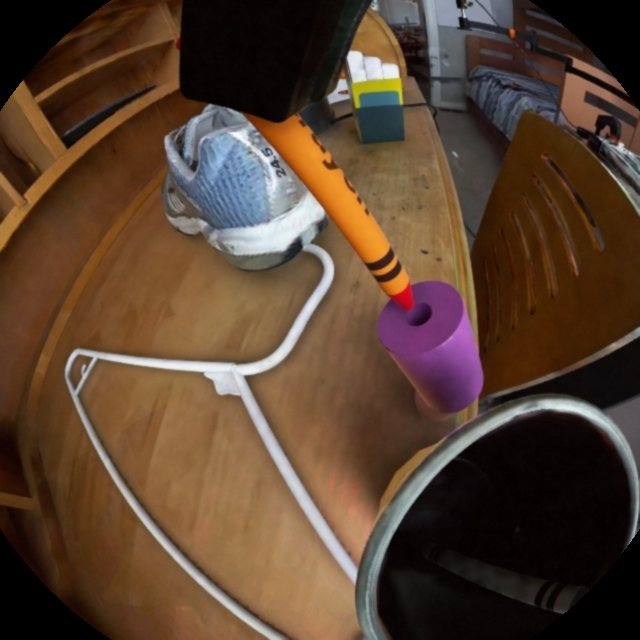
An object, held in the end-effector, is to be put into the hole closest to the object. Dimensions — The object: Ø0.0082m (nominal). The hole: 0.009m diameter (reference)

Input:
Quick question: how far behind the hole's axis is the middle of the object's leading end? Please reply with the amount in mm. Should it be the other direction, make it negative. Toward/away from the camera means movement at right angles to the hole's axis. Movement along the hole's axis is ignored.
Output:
+2

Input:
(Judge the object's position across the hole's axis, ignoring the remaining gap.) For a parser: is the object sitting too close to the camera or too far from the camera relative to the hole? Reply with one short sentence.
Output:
It is too far from the camera.

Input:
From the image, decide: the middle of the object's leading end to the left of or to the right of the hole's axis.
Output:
left

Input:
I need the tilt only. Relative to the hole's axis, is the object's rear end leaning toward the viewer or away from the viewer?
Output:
toward

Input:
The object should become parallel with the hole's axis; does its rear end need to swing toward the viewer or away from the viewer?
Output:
away
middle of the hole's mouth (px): [418, 314]
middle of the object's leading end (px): [409, 307]
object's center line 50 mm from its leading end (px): [313, 165]
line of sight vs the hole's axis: 45 degrees
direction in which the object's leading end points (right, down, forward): [0.58, 0.55, 0.60]
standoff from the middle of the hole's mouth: 2 mm
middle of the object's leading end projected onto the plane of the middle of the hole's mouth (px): [412, 311]
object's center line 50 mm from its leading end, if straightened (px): [314, 161]
